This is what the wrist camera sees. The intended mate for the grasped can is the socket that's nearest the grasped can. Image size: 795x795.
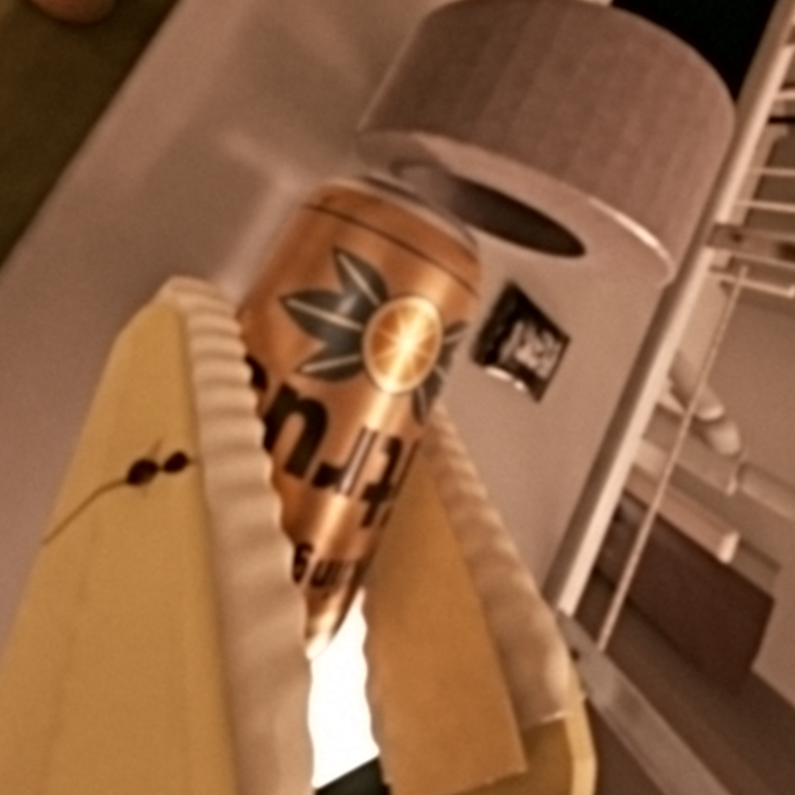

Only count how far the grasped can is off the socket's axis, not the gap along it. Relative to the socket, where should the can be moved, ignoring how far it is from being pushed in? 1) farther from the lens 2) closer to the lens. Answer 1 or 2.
1
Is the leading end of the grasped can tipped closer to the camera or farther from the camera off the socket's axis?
Farther
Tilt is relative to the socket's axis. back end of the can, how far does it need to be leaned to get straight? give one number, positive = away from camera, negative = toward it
+8°
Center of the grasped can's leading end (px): (404, 216)
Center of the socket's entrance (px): (485, 215)
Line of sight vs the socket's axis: 77°
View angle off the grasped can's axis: 74°
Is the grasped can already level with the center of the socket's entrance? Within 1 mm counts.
No
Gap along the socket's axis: 14.1 mm
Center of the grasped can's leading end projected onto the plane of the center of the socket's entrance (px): (422, 180)
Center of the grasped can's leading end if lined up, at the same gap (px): (467, 250)
